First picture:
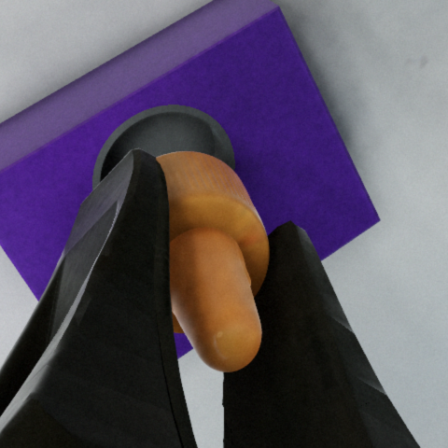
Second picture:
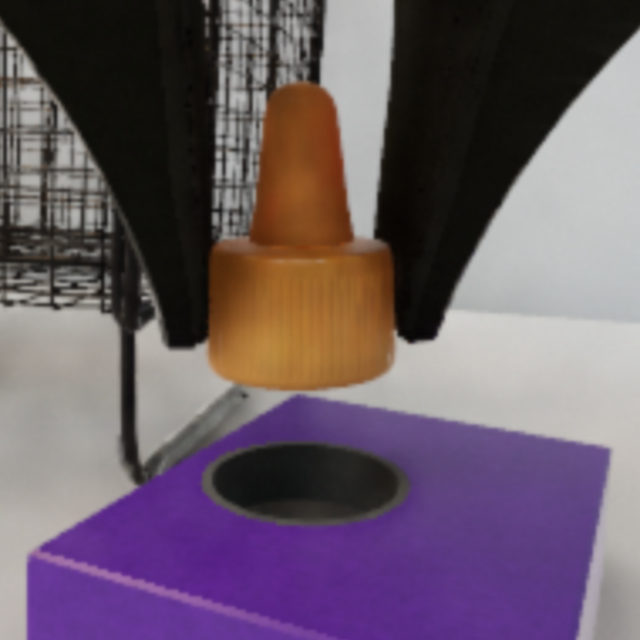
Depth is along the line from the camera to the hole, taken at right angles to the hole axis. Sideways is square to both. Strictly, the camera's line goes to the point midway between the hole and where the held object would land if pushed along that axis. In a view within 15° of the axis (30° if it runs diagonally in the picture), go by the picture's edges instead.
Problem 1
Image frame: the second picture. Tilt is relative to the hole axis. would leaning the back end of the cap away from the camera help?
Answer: yes
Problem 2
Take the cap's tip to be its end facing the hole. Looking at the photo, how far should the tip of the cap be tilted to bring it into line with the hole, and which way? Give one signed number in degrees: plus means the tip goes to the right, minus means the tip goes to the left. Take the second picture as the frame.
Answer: -3°
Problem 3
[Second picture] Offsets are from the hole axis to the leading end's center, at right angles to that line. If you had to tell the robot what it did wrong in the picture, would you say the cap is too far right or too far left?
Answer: I'd say it's too far left.
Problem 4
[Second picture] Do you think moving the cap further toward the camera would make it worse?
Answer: Yes
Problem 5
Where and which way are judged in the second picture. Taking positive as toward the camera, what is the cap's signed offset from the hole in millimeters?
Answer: +1.7 mm
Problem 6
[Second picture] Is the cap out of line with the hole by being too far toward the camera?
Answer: Yes
